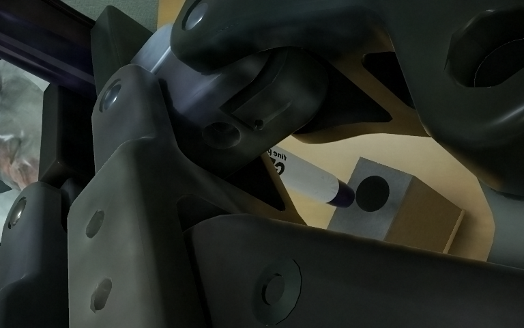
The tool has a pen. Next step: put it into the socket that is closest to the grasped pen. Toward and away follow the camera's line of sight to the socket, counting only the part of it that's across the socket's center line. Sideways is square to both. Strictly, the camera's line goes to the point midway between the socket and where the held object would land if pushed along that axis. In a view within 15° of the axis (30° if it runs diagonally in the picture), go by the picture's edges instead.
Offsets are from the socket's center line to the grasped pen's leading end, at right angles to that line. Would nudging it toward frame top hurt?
No
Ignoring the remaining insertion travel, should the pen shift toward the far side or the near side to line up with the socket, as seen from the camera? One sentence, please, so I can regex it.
It should shift toward the near side.
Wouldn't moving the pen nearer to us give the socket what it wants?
Yes
